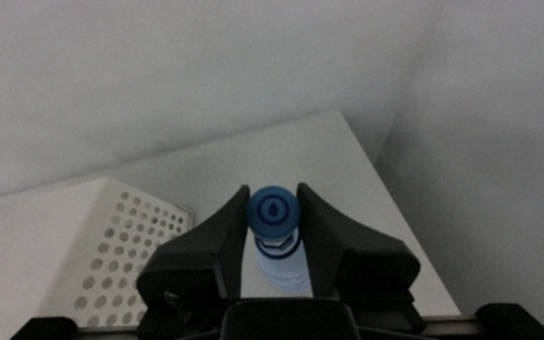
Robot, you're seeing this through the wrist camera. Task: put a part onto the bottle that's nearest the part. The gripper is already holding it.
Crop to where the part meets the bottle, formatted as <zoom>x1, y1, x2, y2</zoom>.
<zoom>190, 170, 300, 280</zoom>
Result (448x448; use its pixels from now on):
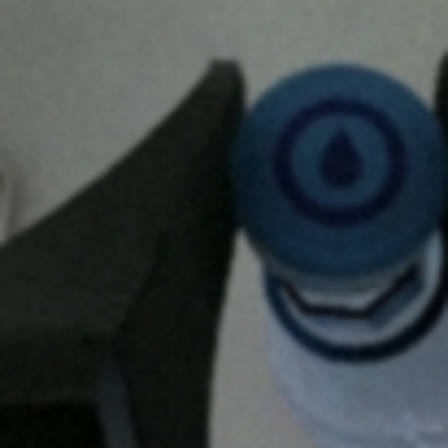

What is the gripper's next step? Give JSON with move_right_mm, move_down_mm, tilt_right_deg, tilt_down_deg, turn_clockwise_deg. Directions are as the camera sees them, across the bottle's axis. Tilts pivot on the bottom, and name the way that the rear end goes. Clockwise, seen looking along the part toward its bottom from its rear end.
{"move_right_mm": -0.4, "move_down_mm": 5.6, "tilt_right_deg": -13, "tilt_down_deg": -4, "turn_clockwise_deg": 0}

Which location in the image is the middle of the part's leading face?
(338, 187)

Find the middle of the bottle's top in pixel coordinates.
(342, 233)

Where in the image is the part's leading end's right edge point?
(441, 186)

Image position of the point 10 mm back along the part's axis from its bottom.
(340, 167)

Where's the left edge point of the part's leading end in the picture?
(235, 189)

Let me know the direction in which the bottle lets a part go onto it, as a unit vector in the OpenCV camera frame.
[0.21, 0.56, 0.80]

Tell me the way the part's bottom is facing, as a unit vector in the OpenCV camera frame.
[-0.01, 0.52, 0.85]

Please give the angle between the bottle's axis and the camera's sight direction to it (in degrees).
20.3°

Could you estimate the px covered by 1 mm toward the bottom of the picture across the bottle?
6.5

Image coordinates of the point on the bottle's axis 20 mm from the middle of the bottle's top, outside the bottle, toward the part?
(311, 188)

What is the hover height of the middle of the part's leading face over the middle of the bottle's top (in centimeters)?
0.45 cm

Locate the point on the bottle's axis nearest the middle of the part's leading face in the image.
(336, 224)

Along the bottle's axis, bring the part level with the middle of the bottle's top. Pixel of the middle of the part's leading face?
(344, 197)
